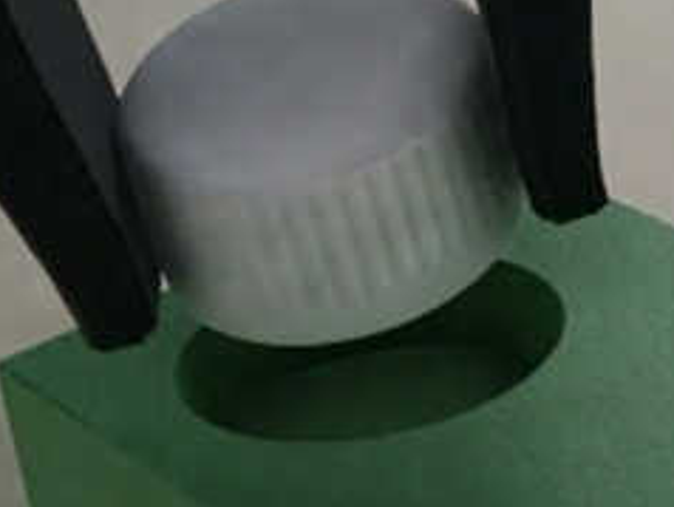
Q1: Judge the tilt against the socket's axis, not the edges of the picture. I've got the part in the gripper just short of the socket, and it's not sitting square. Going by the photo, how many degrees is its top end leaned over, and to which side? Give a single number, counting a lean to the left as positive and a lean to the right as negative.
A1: 5°
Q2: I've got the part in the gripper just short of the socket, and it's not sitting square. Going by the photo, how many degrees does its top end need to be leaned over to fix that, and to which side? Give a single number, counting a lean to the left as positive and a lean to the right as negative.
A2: -5°
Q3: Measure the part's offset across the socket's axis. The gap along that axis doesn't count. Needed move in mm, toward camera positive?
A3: 6 mm
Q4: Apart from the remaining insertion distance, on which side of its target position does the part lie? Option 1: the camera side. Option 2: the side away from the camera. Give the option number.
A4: 2
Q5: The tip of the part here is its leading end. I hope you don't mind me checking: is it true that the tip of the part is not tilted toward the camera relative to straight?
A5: Yes
